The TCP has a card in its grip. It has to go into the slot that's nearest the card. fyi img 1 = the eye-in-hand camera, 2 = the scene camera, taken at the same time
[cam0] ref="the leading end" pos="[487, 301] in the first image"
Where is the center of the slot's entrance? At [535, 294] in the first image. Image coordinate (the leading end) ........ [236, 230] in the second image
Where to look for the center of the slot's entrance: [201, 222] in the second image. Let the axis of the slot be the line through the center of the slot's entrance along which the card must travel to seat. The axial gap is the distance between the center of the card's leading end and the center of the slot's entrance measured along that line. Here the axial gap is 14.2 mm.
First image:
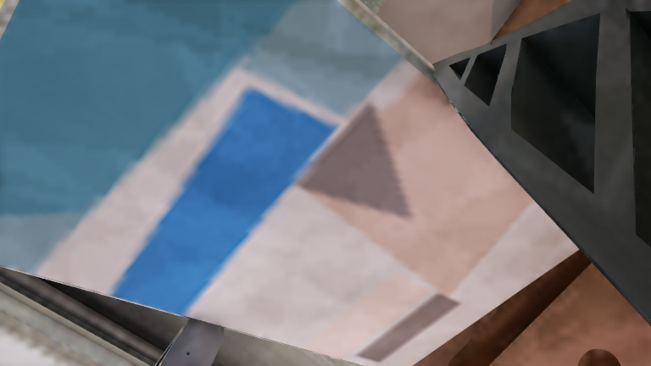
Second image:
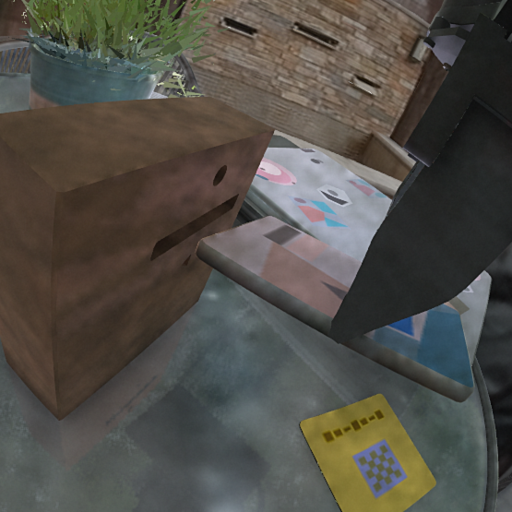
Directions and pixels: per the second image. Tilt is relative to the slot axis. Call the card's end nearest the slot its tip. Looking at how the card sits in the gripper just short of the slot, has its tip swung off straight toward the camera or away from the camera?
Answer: Its tip has swung 9° away from the camera.
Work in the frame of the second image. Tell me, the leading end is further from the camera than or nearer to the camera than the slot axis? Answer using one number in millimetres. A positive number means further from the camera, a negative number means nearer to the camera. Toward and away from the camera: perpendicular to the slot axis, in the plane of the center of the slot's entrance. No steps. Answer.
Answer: 3.5
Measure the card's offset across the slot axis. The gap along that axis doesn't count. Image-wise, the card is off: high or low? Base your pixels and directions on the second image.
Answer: High
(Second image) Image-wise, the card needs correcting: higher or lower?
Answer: Lower
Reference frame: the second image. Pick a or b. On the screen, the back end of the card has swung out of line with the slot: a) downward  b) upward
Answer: b
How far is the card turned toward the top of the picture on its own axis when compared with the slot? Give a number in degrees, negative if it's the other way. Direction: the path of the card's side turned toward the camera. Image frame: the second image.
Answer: 8
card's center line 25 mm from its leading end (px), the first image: [423, 269]
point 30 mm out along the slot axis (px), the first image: [451, 256]
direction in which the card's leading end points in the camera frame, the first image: [0.73, 0.41, 0.54]
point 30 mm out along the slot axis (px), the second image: [260, 260]
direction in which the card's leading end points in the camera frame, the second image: [-0.80, -0.41, 0.44]
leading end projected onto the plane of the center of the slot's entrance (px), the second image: [210, 213]
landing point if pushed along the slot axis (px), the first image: [525, 316]
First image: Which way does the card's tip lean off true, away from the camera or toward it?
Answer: Away
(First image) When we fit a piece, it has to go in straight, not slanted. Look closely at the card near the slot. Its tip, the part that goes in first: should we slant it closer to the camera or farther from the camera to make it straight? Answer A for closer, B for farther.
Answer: A
